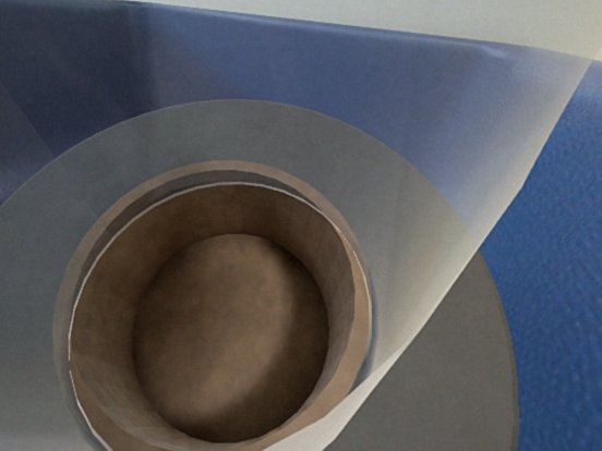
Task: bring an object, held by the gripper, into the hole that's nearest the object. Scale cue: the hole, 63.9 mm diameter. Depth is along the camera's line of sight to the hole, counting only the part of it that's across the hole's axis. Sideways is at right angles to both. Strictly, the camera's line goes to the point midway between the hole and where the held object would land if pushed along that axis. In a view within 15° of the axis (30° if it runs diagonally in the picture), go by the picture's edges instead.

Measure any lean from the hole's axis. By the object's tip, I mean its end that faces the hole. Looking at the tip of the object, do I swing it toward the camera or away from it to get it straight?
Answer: Away

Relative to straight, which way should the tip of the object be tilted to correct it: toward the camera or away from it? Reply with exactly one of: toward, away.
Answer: away

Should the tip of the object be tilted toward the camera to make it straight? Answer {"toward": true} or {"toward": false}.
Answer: {"toward": false}

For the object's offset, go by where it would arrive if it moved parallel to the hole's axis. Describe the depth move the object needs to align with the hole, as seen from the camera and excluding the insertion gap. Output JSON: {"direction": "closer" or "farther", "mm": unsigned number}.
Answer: {"direction": "farther", "mm": 6.1}

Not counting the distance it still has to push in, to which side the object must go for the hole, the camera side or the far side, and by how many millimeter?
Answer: To the far side, 6.1 mm.

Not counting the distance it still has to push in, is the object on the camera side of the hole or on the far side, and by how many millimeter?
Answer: On the camera side, 6.1 mm.
